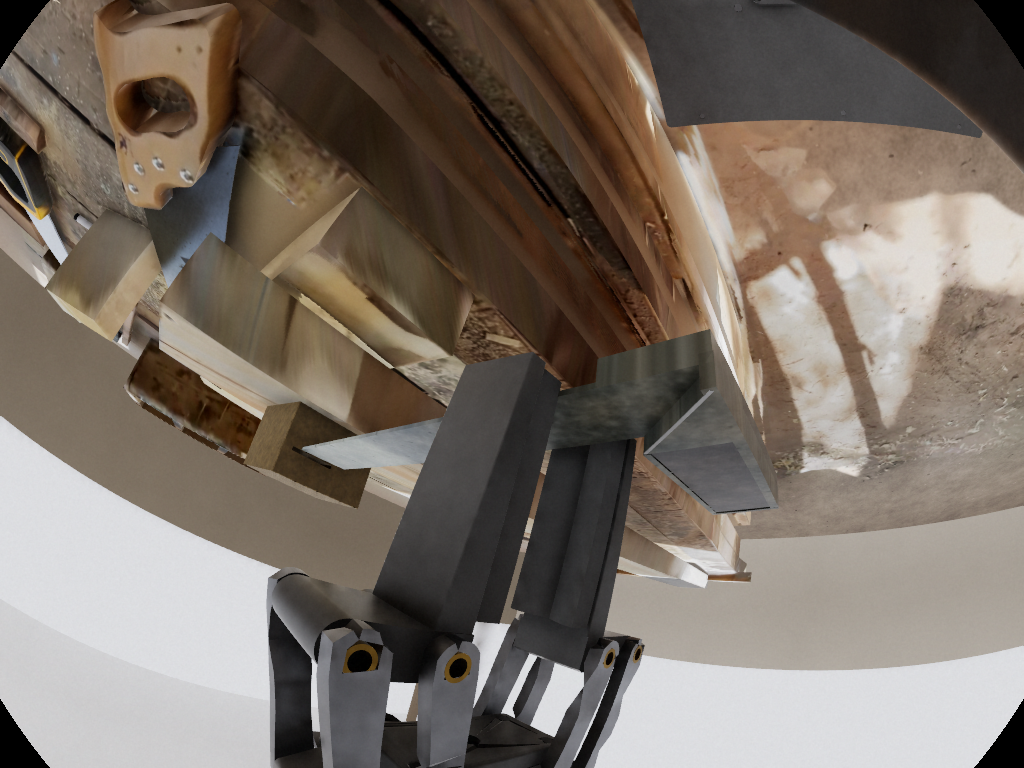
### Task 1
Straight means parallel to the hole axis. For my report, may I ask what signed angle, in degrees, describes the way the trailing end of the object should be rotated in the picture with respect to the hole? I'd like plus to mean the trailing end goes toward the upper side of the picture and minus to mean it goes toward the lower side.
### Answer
-5.1°
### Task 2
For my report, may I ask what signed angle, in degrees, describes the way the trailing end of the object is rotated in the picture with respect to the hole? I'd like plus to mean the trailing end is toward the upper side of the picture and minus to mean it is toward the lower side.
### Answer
+5.1°
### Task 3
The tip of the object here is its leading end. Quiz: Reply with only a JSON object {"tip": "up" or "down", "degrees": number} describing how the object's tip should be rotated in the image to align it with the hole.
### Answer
{"tip": "up", "degrees": 5.1}
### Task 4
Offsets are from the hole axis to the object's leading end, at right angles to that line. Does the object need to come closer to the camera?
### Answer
No.
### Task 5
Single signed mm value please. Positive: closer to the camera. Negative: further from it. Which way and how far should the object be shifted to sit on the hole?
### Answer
-1.9
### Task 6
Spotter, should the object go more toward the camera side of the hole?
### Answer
No
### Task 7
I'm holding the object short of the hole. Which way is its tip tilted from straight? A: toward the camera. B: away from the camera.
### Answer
B
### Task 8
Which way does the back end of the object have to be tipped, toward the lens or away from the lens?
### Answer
Away from the lens
